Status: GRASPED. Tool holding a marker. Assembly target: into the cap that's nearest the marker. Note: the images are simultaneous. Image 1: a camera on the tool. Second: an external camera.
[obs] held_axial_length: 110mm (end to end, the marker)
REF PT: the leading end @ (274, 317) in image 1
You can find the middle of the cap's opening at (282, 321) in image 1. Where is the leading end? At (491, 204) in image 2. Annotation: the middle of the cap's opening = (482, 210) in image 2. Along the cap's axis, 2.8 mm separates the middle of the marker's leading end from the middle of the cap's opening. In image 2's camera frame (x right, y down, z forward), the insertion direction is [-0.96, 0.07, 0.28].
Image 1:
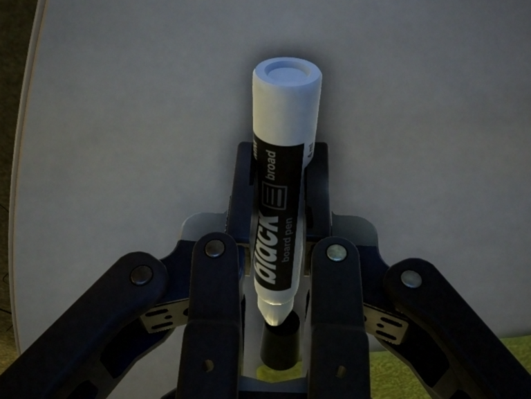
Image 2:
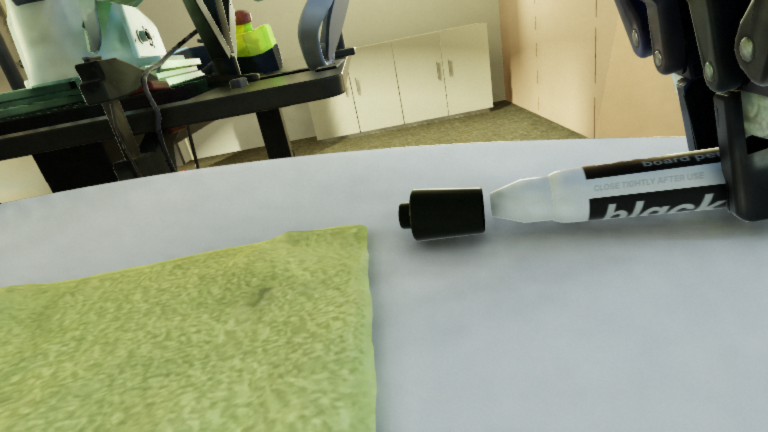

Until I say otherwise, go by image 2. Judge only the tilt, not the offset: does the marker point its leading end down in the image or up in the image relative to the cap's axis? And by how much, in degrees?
down, 2°
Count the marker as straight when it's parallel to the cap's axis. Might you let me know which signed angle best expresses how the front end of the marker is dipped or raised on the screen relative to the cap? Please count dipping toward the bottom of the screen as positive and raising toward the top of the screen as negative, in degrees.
+2°
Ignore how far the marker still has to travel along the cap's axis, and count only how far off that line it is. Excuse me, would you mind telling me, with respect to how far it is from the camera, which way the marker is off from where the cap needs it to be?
Too far from the camera
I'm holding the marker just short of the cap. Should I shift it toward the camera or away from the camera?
I should shift it toward the camera.
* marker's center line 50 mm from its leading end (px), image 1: (279, 232)
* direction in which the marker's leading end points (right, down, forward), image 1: [-0.02, 0.76, 0.65]
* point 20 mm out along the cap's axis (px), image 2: (546, 205)
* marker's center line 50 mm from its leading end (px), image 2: (660, 184)
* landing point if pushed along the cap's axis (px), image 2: (482, 205)
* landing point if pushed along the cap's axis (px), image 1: (274, 321)
